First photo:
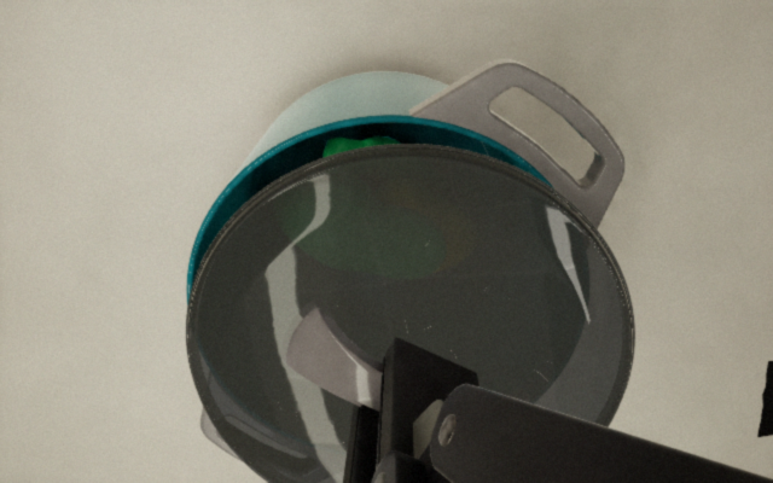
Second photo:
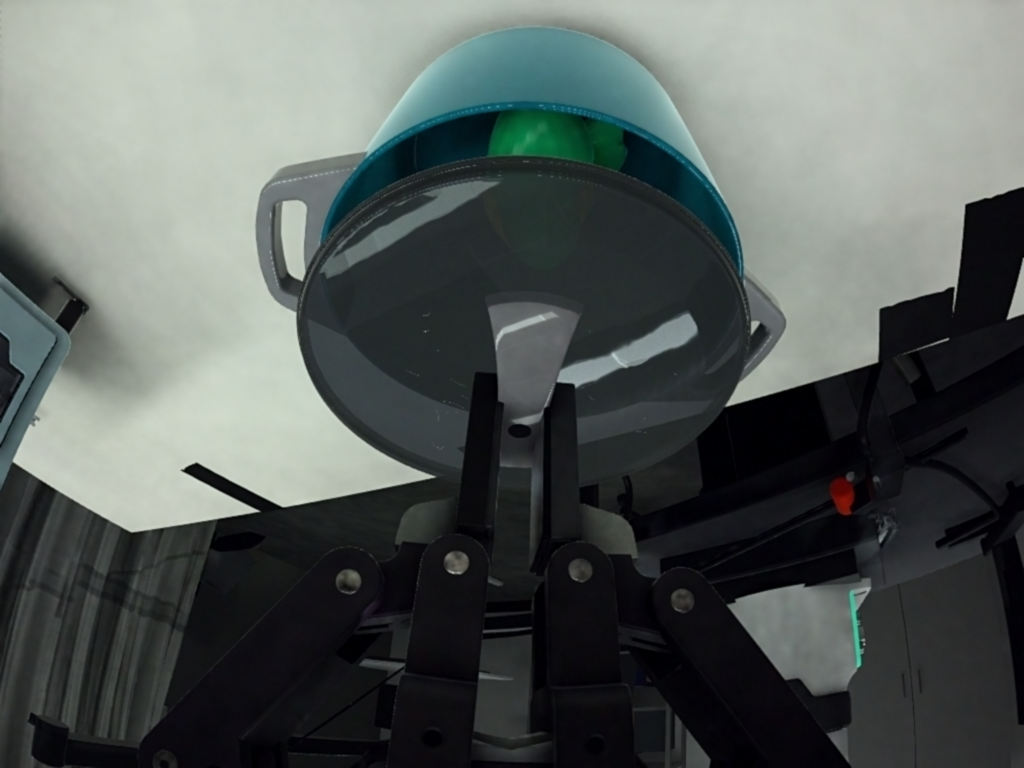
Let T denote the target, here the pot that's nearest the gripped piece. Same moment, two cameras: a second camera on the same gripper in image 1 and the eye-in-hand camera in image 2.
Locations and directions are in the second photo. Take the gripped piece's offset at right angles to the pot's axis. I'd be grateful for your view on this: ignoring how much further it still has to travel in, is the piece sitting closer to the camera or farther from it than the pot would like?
farther
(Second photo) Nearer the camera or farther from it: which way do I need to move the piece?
Nearer the camera.
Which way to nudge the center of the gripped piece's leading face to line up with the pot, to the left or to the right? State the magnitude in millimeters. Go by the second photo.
right, 1 mm
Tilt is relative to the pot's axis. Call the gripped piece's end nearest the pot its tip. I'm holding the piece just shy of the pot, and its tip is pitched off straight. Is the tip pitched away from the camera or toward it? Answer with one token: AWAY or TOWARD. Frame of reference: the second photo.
AWAY
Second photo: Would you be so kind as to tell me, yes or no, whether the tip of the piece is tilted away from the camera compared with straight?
Yes
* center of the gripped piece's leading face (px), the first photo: [406, 357]
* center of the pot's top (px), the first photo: [389, 315]
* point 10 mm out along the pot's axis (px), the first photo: [390, 336]
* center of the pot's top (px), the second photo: [528, 307]
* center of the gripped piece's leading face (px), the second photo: [522, 366]
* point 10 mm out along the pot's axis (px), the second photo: [526, 335]
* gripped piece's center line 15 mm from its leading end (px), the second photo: [520, 415]
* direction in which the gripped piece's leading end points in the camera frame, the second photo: [0.04, -0.76, 0.64]
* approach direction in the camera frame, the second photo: [0.07, -0.81, 0.59]
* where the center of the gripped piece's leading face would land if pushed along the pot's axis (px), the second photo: [525, 319]
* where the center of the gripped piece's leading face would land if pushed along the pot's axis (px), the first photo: [403, 322]
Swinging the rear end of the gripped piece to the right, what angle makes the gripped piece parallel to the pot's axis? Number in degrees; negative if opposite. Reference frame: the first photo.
3
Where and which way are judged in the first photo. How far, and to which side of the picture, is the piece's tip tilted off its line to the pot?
3° to the right
